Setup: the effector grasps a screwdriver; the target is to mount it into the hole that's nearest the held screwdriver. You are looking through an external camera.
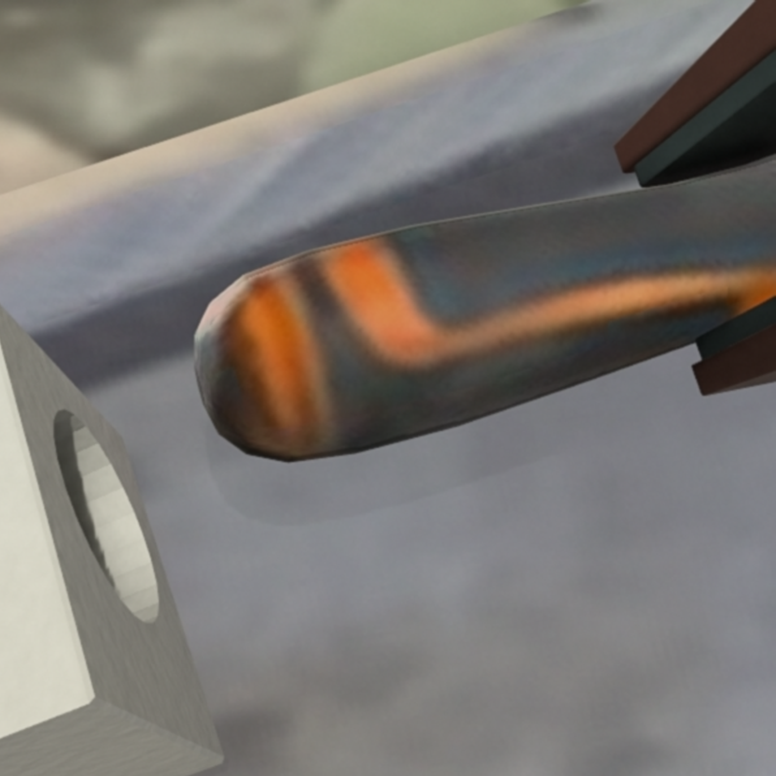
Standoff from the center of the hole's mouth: 16 mm
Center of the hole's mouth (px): (108, 515)
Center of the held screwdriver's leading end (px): (199, 386)
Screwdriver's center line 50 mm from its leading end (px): (562, 293)
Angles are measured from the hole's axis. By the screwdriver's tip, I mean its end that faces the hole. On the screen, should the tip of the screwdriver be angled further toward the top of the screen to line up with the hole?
No
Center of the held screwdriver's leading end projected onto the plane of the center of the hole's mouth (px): (92, 435)
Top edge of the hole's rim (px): (61, 408)
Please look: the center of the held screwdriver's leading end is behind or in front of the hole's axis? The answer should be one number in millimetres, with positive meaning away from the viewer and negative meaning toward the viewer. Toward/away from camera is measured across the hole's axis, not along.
10
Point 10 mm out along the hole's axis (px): (178, 484)
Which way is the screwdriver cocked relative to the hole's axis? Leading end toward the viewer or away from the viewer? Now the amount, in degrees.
Toward, 11°
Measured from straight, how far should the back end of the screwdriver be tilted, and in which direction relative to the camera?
11°, toward the camera
